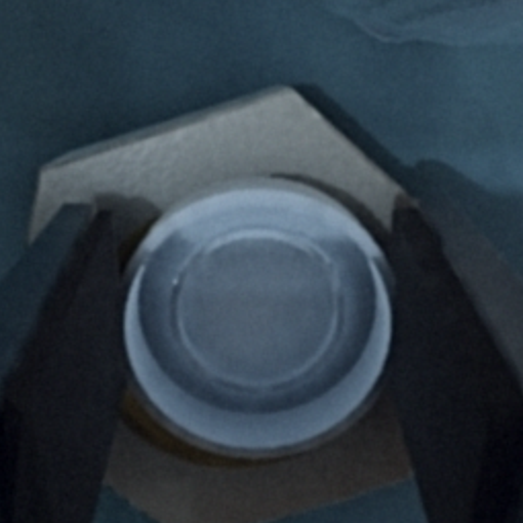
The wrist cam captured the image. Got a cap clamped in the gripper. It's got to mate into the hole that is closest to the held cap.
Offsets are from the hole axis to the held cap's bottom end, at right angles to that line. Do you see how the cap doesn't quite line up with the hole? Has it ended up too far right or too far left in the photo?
It's ended up too far right.

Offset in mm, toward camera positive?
6 mm

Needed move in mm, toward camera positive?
-6 mm
